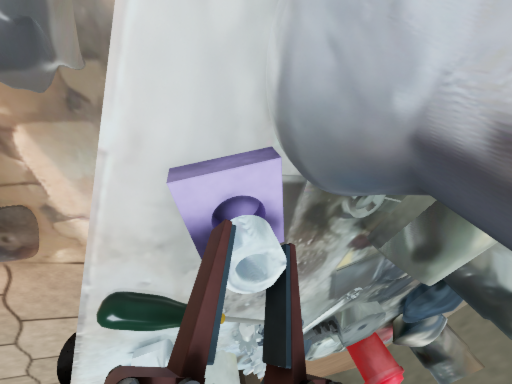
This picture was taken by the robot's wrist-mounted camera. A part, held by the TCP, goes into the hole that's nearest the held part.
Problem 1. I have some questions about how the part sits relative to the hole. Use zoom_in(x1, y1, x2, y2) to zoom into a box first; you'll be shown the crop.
zoom_in(160, 150, 320, 310)
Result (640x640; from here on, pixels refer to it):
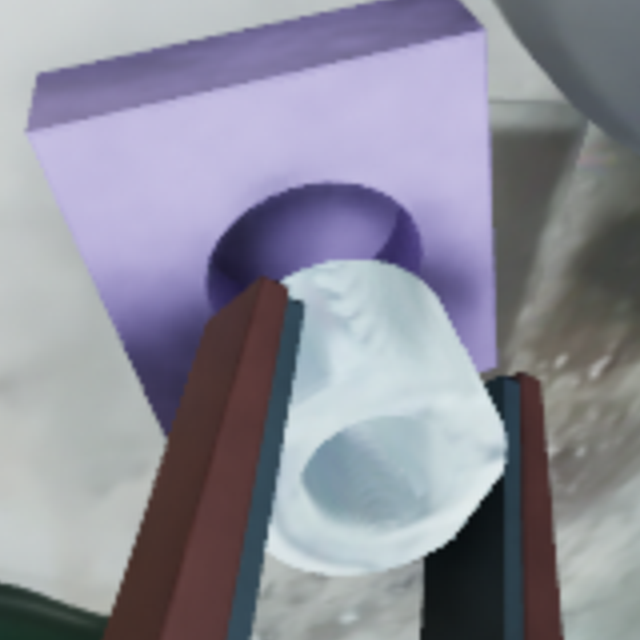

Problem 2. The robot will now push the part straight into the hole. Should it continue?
Not yet. Tilt the part's tail end 10° away from the camera, pivoting on its leading end. Move the part 3.7 mm towards the camera. Then push it straight in.
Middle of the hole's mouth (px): x=317, y=272
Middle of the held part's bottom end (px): x=342, y=355
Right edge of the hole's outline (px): x=421, y=240
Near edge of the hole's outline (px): x=293, y=187
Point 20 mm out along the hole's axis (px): x=340, y=351
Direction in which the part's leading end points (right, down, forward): [-0.23, -0.41, 0.88]
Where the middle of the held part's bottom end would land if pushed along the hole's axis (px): x=322, y=285
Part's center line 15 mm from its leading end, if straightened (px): x=363, y=427
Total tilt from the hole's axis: 10°
